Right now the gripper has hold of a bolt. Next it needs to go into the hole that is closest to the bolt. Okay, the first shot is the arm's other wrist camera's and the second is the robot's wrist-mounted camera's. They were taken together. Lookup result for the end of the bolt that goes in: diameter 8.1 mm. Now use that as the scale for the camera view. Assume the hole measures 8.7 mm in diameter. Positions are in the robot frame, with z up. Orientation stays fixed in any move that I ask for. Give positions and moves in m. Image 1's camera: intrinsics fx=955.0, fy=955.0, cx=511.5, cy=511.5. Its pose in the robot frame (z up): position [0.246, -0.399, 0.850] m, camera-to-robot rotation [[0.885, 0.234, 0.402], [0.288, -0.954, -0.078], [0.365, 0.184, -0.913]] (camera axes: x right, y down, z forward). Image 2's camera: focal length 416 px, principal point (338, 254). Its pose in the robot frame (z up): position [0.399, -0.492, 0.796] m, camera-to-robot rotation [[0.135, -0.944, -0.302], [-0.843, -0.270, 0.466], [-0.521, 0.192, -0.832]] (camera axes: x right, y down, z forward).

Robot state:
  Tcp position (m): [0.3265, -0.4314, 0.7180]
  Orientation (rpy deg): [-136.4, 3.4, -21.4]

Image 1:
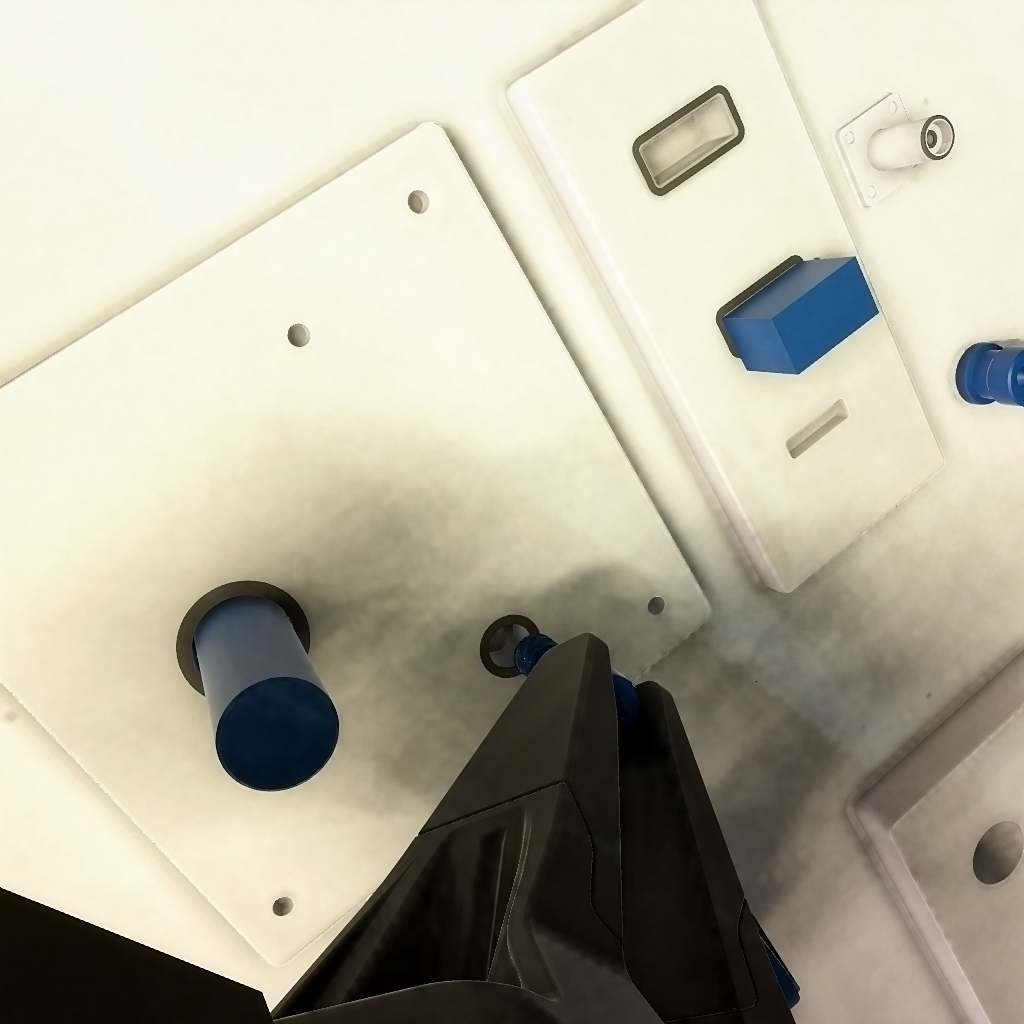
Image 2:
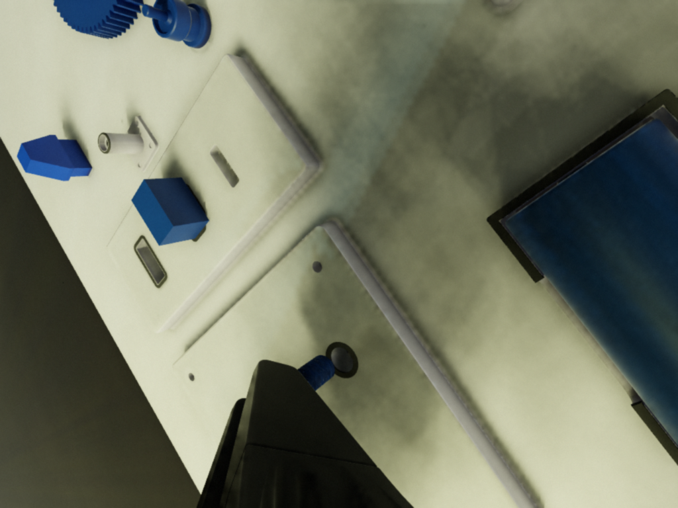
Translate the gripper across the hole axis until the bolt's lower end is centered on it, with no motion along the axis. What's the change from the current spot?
[-0.0007, -0.0016, 0.0000]

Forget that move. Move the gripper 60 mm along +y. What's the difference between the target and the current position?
[0.0000, 0.0600, 0.0000]
